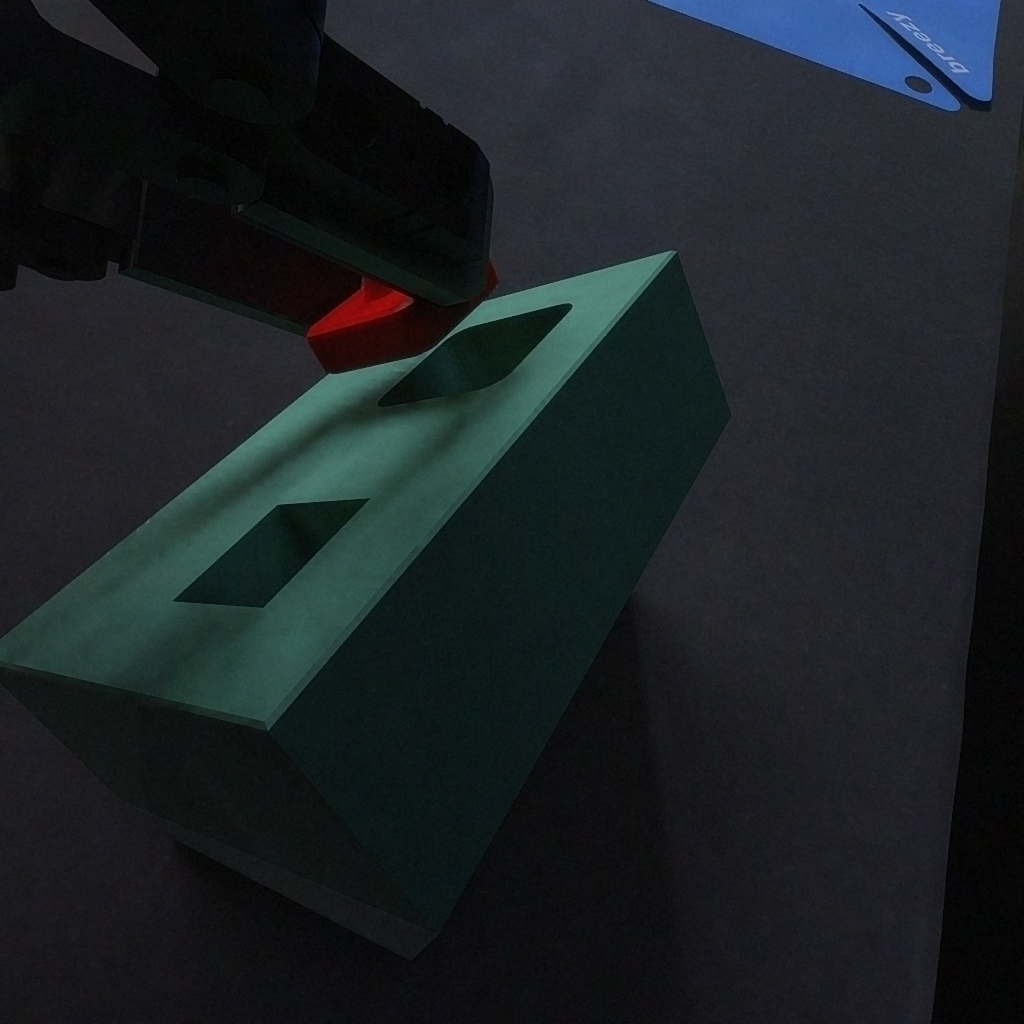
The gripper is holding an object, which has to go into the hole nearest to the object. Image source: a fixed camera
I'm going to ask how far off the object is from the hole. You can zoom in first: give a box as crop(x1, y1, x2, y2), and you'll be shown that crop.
crop(210, 170, 640, 600)
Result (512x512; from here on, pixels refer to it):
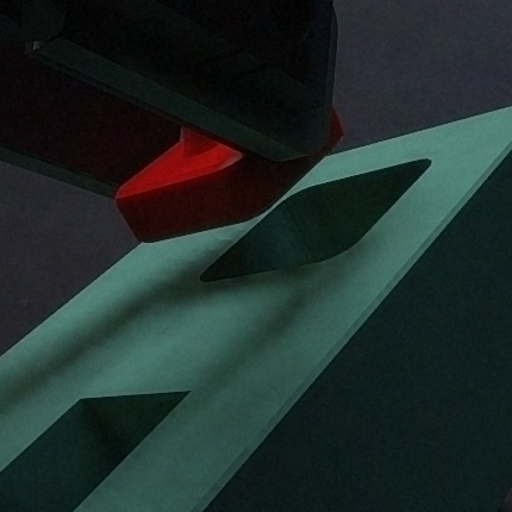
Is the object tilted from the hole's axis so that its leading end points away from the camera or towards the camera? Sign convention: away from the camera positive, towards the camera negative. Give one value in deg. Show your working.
If it were straight, the object would be seen about 77° from end-on
It's seen about 76° from end-on
Its rear end leans 77 - 76 = 1° towards the camera, so its leading end points away from the camera
So: 1
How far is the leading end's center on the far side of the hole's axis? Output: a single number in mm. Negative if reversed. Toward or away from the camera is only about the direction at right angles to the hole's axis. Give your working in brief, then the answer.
Leading end at (243, 190), hole at (315, 219)
Gap along the axis ≈ 8.7 mm
Pushed straight in, it lands at (271, 244)
Its miss has a component of 2.6 px towards the camera
Scale that way ≈ 1.95 px/mm
Offset = 2.6 / 1.95 = 1.3 mm
So: -1.3
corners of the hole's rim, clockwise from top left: (187, 285), (293, 190), (442, 153), (342, 258)
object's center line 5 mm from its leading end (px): (226, 158)
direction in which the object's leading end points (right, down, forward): [0.41, 0.78, 0.47]
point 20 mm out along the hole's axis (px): (251, 90)
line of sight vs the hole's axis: 74 degrees
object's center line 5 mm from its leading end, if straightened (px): (226, 158)
